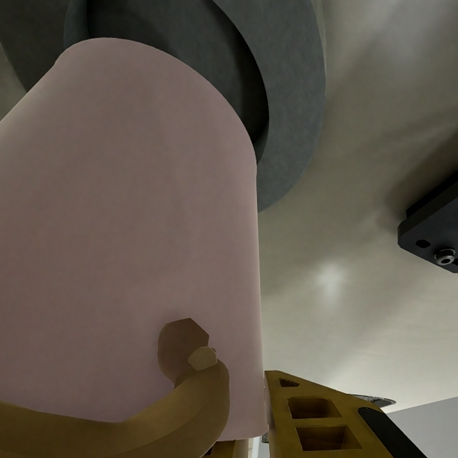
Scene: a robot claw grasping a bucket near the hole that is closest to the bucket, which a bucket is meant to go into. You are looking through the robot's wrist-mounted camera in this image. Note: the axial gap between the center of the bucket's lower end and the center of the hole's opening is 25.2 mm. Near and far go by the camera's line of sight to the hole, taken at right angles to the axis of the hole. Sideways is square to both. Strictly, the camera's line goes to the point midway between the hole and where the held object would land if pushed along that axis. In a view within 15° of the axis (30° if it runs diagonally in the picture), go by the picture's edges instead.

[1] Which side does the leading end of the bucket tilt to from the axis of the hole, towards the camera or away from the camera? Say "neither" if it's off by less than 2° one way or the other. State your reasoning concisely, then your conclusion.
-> If it were straight, the bucket would be seen about 42° from end-on
It's seen about 49° from end-on
Its rear end leans 49 - 42 = 7° away from the camera, so its leading end points towards the camera
So: Towards
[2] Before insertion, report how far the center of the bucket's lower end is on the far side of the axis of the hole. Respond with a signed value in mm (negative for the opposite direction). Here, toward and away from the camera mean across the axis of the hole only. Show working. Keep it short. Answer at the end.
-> Leading end at (164, 155), hole at (175, 115)
Gap along the axis ≈ 25.2 mm
Pushed straight in, it lands at (179, 113)
Its miss has a component of 4.1 px towards the camera
Scale that way ≈ 2.27 px/mm
Offset = 4.1 / 2.27 = 1.8 mm
So: -1.8
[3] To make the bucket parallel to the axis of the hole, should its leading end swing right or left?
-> Right
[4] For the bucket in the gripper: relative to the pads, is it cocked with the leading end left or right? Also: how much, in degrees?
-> Right, 9°
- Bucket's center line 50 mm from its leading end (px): (131, 277)
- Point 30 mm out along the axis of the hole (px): (157, 166)
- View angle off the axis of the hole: 36°
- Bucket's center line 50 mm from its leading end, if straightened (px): (126, 268)
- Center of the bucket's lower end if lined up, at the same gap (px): (160, 157)
